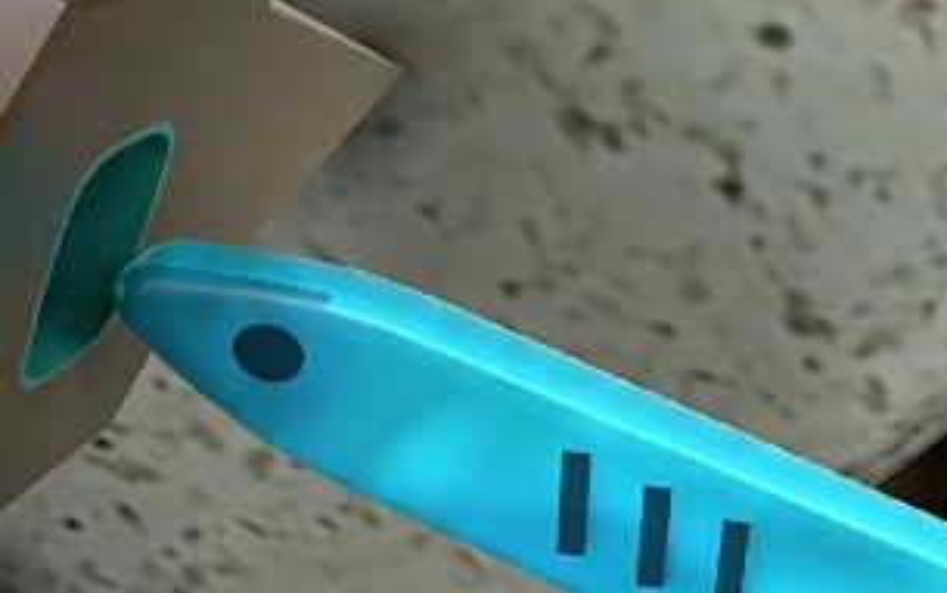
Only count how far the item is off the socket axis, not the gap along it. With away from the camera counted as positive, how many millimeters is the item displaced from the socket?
-2.0 mm

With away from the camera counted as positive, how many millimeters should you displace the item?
2.0 mm

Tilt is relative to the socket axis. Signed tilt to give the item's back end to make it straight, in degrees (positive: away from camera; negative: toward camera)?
-2°

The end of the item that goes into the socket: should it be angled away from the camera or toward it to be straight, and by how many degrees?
Away from the camera, 2°
